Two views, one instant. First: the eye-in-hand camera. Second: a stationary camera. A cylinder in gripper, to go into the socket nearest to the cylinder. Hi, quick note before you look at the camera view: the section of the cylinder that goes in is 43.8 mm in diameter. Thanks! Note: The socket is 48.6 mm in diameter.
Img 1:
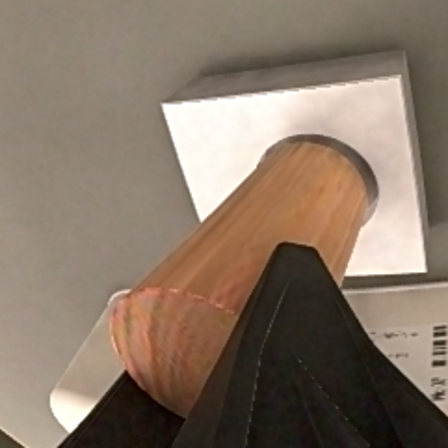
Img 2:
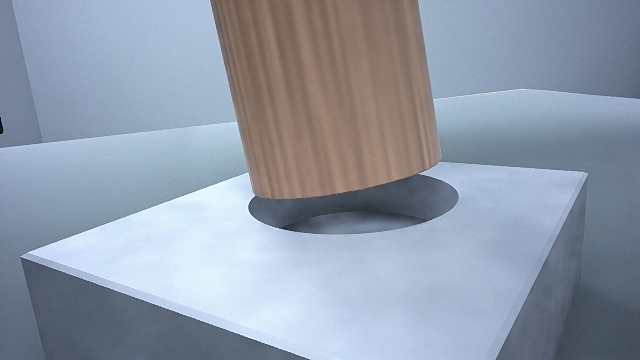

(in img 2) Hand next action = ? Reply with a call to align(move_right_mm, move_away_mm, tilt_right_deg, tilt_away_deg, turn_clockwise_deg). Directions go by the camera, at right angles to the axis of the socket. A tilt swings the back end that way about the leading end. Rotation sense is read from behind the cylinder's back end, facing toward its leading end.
align(1.0, 0.4, 7, -5, 0)
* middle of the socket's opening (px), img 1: (315, 190)
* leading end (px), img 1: (309, 197)
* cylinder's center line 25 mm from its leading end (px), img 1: (289, 228)
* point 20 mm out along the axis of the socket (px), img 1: (302, 220)
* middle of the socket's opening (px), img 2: (351, 195)
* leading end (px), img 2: (346, 173)
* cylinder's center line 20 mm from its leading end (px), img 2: (330, 86)
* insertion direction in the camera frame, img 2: [0.07, 0.96, 0.26]
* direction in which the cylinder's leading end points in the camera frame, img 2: [0.19, 0.97, 0.17]
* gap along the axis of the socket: 5.7 mm
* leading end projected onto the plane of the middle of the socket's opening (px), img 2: (347, 196)
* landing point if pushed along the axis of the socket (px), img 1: (312, 189)

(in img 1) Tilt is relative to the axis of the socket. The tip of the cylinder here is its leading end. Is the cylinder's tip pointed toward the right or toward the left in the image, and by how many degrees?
Toward the right, 4.1°
